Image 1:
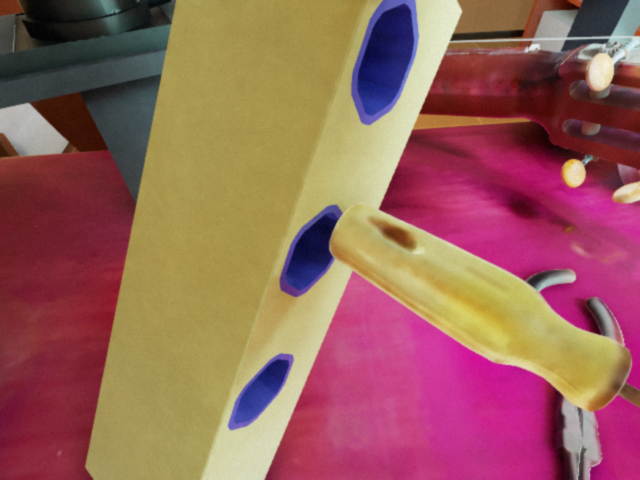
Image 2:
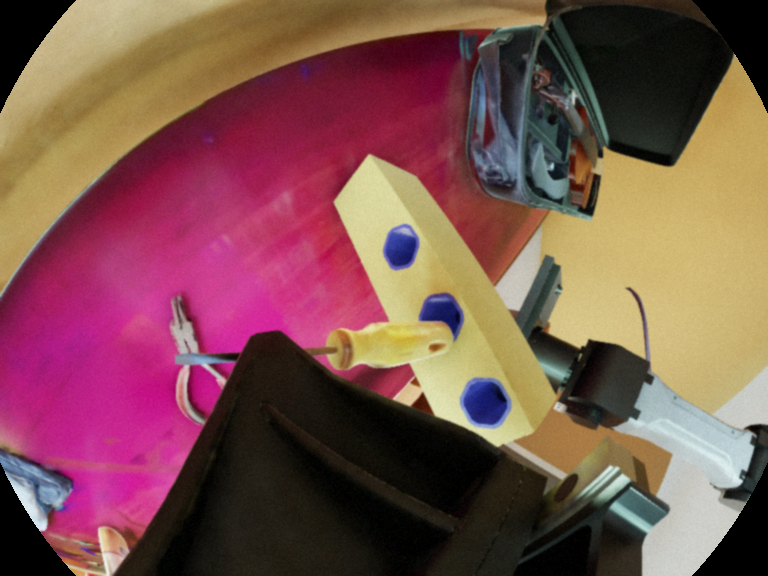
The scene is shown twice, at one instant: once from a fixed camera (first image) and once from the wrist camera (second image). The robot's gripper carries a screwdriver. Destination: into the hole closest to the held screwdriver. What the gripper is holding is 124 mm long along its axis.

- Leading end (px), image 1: (345, 228)
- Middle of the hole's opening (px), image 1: (315, 252)
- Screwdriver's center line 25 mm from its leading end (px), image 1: (426, 275)
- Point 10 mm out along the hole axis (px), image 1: (343, 269)
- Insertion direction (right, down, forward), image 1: [-0.78, -0.45, 0.44]
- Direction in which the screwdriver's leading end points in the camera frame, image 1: [-0.78, -0.48, 0.40]
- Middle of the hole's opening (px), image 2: (440, 318)
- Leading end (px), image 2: (440, 337)
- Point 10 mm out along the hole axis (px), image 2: (429, 319)
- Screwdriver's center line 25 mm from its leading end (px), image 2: (410, 341)
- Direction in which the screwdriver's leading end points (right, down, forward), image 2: [0.72, 0.05, 0.69]
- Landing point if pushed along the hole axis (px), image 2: (445, 336)
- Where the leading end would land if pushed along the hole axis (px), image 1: (331, 220)
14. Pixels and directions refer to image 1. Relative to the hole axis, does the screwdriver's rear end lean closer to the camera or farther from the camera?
Farther
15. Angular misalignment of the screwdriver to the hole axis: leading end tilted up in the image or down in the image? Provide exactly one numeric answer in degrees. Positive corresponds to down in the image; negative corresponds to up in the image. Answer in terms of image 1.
-1
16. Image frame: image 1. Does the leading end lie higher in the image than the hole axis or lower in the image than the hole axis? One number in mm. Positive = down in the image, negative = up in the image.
-10
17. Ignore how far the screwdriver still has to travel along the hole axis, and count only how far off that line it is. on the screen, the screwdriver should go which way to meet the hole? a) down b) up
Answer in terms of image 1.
a
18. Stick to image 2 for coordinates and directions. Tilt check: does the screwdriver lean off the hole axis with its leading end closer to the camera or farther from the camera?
Closer
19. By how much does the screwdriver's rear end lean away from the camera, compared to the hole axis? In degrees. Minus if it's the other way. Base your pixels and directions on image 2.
2
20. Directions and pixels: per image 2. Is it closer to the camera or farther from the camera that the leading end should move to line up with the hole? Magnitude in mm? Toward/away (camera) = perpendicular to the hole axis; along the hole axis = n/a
2 mm farther
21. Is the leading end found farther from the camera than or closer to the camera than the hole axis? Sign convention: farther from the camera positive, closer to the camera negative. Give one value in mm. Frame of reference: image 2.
-2
